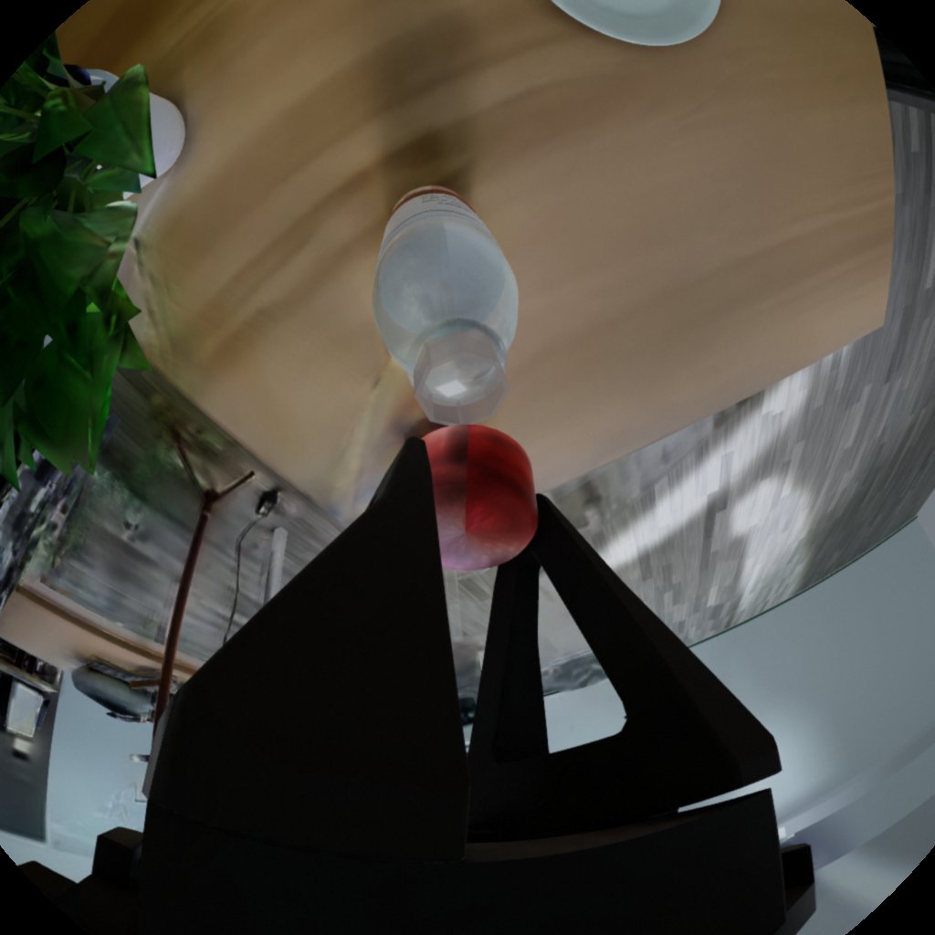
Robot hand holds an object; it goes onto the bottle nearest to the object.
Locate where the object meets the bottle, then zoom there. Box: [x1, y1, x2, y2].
[340, 320, 640, 620]
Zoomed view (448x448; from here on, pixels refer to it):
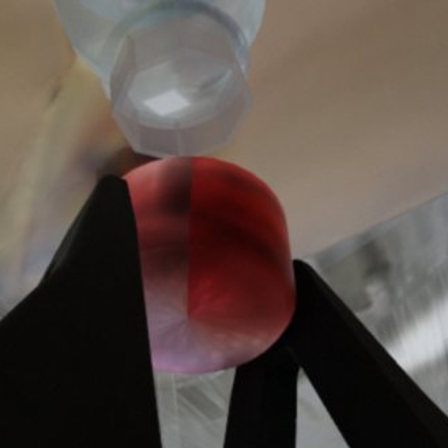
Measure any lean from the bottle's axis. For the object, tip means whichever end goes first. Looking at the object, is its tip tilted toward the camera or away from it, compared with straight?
away
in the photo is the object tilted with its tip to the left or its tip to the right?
right
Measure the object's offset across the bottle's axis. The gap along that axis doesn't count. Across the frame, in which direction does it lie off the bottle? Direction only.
left
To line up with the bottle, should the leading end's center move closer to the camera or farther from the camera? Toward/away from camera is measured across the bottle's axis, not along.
Closer
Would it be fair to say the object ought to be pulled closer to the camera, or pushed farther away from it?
pulled
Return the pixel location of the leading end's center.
[190, 236]
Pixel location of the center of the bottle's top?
[182, 109]
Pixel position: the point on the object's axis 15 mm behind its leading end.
[189, 306]
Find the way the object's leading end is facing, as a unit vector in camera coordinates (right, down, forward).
[0.02, -0.67, 0.74]
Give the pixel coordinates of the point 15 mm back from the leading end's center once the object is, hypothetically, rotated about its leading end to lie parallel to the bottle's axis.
[203, 310]
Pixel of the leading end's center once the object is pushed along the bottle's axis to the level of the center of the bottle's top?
[173, 134]
